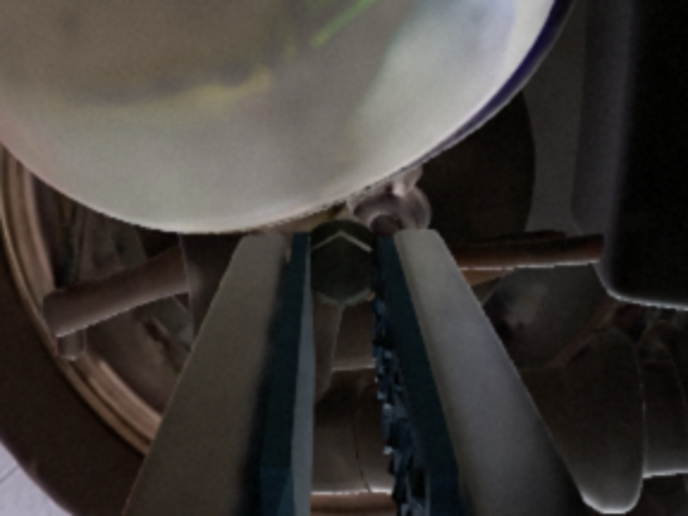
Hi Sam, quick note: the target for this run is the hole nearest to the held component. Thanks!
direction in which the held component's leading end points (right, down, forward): [0.07, -0.33, 0.94]
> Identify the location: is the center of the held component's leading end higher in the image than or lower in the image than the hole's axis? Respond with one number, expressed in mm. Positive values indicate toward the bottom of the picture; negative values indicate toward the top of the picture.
-3
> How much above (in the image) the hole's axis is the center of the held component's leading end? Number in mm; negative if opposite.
3
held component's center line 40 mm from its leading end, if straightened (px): (285, 281)
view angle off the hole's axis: 13°
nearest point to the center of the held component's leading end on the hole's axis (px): (365, 247)
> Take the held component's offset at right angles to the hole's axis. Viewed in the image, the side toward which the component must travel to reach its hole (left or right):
Right
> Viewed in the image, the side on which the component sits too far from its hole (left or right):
Left
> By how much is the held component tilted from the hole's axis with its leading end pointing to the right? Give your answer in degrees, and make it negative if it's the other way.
-10
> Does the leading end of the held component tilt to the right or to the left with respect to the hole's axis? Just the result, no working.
left
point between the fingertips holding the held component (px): (341, 301)
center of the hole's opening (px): (383, 228)
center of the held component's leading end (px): (347, 229)
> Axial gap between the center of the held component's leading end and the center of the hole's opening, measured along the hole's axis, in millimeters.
Unclear when looking along the axis: roughly 13 to 29 mm. A look from the side would help.
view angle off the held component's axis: 8°
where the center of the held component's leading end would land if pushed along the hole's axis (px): (367, 213)
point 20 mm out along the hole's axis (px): (366, 246)
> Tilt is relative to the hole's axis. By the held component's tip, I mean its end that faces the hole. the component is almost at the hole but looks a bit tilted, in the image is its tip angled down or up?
its tip is angled down.
